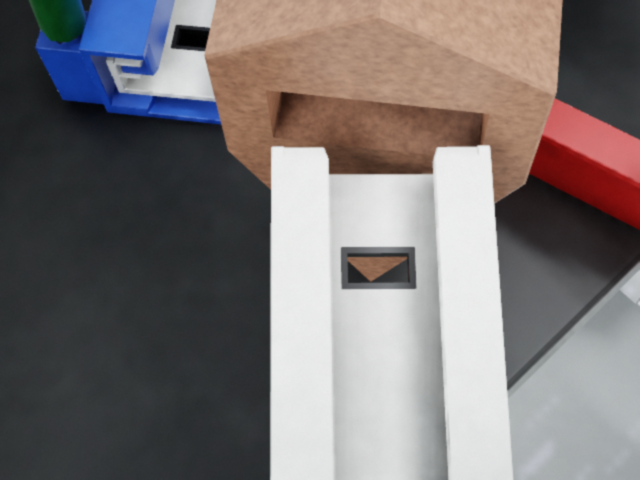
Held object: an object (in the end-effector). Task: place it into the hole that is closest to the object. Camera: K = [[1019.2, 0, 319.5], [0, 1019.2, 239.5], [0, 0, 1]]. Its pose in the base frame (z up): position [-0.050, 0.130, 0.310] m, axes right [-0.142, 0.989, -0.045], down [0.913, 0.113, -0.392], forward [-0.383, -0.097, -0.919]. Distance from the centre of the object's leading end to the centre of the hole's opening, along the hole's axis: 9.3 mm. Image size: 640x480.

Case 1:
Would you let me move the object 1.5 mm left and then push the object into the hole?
Not yet. Swing the object's rear end 9° left and 5° toward the camera, pivoting on its leading end. Roll it 3° counterclockwise, as seen from its rear end. Then make that move, and guide it straight in.
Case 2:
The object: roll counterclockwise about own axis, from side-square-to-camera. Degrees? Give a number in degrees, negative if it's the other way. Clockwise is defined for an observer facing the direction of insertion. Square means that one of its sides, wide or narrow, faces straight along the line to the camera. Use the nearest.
-5
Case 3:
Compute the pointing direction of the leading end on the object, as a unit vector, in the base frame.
[-0.98, -0.15, 0.10]
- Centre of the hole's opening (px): (375, 126)
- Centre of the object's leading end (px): (377, 162)
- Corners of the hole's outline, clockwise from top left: (265, 90), (489, 114), (478, 160), (273, 137)
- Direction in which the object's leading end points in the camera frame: [-0.01, -0.95, 0.30]
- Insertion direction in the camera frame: [0.14, -0.91, 0.38]
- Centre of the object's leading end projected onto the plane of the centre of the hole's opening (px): (382, 126)
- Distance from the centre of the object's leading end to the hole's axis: 1.5 mm
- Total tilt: 10°
